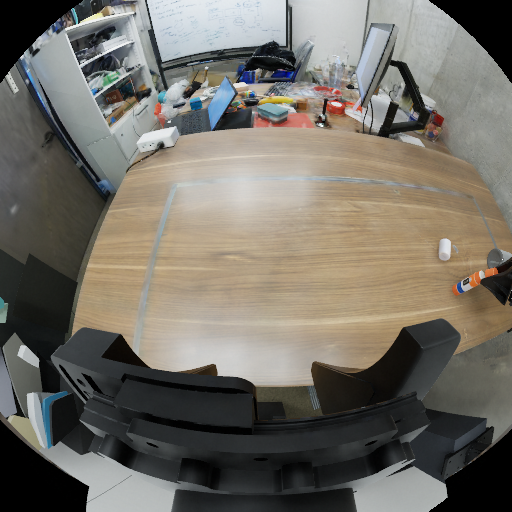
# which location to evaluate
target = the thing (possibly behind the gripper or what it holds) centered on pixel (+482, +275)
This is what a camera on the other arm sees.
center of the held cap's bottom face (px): [487, 276]
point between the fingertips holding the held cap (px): [482, 277]
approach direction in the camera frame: [0.06, 0.44, 0.90]
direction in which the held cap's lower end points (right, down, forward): [0.01, 0.23, 0.97]
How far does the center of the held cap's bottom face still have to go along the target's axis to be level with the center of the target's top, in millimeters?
Hard to tell from this far: about 0 to 30 mm. A closer look would settle it.
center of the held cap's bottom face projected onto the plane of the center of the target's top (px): [483, 278]
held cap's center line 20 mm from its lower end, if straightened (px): [494, 272]
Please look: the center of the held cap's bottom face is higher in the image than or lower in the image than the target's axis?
lower
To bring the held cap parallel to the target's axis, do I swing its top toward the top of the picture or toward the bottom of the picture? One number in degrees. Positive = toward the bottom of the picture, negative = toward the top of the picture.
-13
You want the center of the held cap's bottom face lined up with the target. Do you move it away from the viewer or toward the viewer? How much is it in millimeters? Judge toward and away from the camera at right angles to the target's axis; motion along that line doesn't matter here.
Hard to tell from this view: probably between 6.0 mm toward and 14.0 mm away. I'd look again from closer, or from another side.
